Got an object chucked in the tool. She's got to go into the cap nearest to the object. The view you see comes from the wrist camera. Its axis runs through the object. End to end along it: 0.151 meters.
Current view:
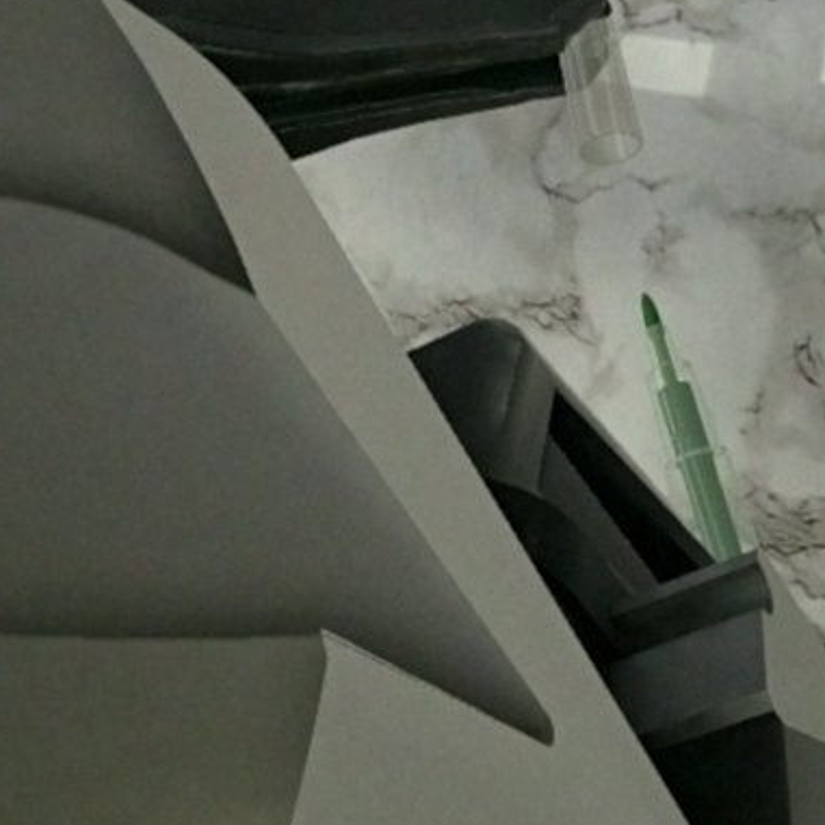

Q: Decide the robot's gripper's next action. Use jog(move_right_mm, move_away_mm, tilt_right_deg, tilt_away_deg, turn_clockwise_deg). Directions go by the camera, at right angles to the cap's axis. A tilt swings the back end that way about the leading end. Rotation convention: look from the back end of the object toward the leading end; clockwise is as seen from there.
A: jog(-0.1, -6.5, -4, 0, 0)
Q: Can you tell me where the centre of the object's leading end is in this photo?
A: (643, 292)
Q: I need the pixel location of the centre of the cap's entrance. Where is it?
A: (611, 148)
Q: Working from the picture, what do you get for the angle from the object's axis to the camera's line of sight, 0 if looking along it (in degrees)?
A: 68
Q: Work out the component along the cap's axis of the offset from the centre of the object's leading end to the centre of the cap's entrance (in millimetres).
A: 22.1
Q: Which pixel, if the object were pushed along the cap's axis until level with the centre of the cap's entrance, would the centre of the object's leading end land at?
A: (616, 168)
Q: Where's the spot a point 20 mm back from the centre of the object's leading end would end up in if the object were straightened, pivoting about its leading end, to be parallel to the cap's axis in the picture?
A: (671, 416)
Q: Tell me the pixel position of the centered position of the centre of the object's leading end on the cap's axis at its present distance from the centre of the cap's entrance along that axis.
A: (639, 276)
